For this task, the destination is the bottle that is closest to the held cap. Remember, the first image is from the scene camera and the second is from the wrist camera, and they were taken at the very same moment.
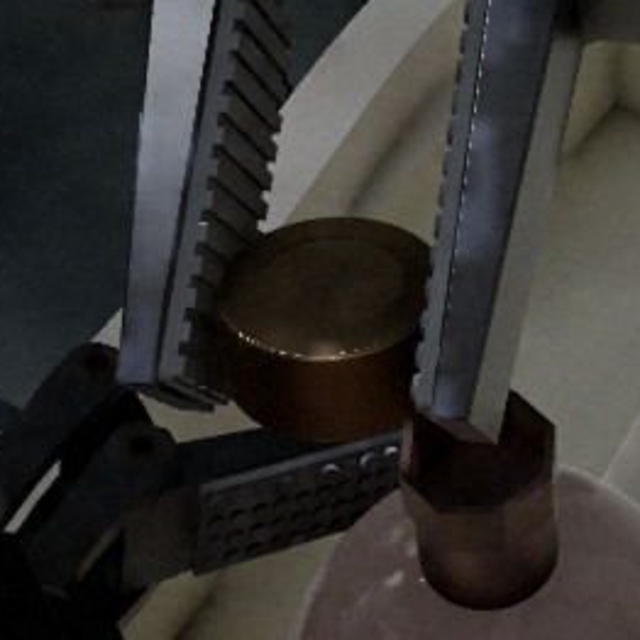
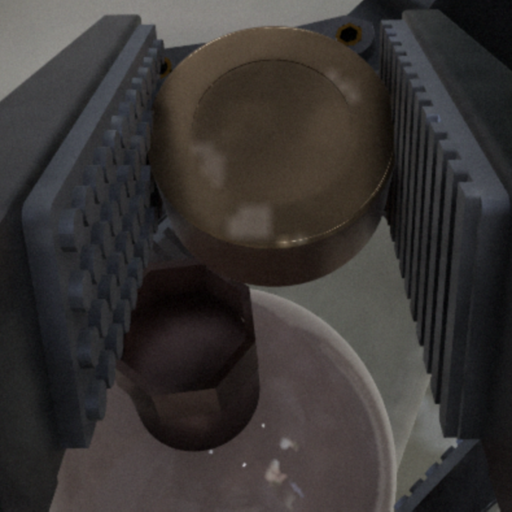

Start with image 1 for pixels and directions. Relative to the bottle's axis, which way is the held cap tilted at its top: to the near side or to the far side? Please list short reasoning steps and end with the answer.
Lower end at (339, 367)
10 mm back along its center line: (333, 308)
If it were straight, that would be at (329, 318)
The difference has a component of 9.7 px to the far side
At about 5.85 px/mm, that's 9.7 / 5.85 = 1.7 mm
Its top leans asin(1.7 / 10) = 10° that way, so its lower end points to the near side
Answer: Far side

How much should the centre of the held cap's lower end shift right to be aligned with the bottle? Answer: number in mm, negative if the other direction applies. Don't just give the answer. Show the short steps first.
Lower end at (339, 367), bottle at (476, 449)
Gap along the axis ≈ 25.4 mm
Pushed straight on, it lands at (362, 479)
Its miss has a component of 117.4 px left
Scale that way ≈ 6.99 px/mm
Offset = 117.4 / 6.99 = 16.8 mm
Answer: 16.8

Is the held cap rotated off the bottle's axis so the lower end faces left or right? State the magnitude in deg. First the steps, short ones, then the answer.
Lower end at (339, 367)
10 mm back along its center line: (333, 308)
If it were straight, that would be at (329, 318)
The difference has a component of 4.6 px right
At about 7.95 px/mm, that's 4.6 / 7.95 = 0.6 mm
Its top leans asin(0.6 / 10) = 3° that way, so its lower end points left
Answer: Left, 3 deg

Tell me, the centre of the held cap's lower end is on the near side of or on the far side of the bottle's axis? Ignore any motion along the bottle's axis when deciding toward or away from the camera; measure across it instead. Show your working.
Image 1: lower end at (339, 367), bottle at (476, 449)
Image 2: lower end at (275, 182), bottle at (180, 322)
Let g be the gap along the axis, d the offset away from image 1's camera, and s the offset to the right in image 1
s ≈ -16.8 mm
In image 1 it looks 12.8 mm out along the axis: 0.59 g + 0.8 d + 0.05 s = 12.8
In image 2 it looks 13.9 mm out along the axis: 0.46 g - 0.89 d - 0.04 s = 13.9
Solving: g = 25.4 mm, d = -1.7 mm
Answer: Near side
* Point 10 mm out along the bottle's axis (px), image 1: (472, 407)
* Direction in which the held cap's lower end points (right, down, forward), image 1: [-0.02, 0.78, 0.62]
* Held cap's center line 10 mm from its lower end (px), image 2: (273, 145)
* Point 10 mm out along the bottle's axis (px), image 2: (171, 290)
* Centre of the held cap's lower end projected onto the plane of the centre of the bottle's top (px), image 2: (280, 277)

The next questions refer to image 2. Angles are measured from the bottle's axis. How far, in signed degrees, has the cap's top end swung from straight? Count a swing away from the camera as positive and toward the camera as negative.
-10°
